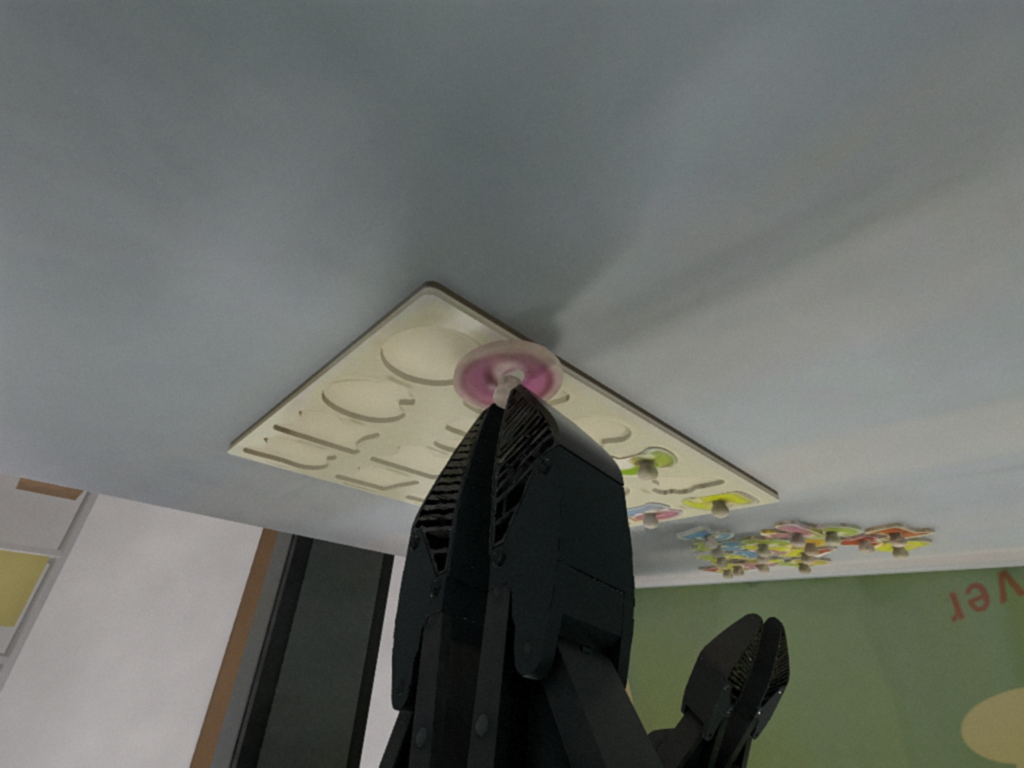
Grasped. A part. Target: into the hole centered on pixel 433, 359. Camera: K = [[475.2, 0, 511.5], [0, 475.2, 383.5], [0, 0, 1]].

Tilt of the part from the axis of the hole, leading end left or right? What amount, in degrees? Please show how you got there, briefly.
Leading end at [506, 376]
10 mm back along its center line: [504, 397]
If it were straight, that would be at [504, 398]
The difference has a component of 0.7 px left
At about 2.66 px/mm, that's 0.7 / 2.66 = 0.3 mm
Its rear end leans asin(0.3 / 10) = 2° that way, so its leading end points right
Final answer: Right, 2°

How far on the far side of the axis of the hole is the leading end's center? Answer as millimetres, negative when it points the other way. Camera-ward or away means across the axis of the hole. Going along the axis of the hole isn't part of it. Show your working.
Leading end at [506, 376], hole at [433, 359]
Gap along the axis ≈ 7.8 mm
Pushed straight in, it lands at [507, 359]
Its miss has a component of 8.4 px to the near side
Scale that way ≈ 1.36 px/mm
Offset = 8.4 / 1.36 = 6.2 mm
Final answer: -6.2

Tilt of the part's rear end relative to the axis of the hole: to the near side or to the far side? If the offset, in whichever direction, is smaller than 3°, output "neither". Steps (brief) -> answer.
Leading end at [506, 376]
10 mm back along its center line: [504, 397]
If it were straight, that would be at [504, 398]
The difference has a component of 1.5 px to the near side
At about 1.29 px/mm, that's 1.5 / 1.29 = 1.2 mm
Its rear end leans asin(1.2 / 10) = 7° that way, so its leading end points to the far side
Final answer: Near side
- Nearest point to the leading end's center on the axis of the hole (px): [431, 375]
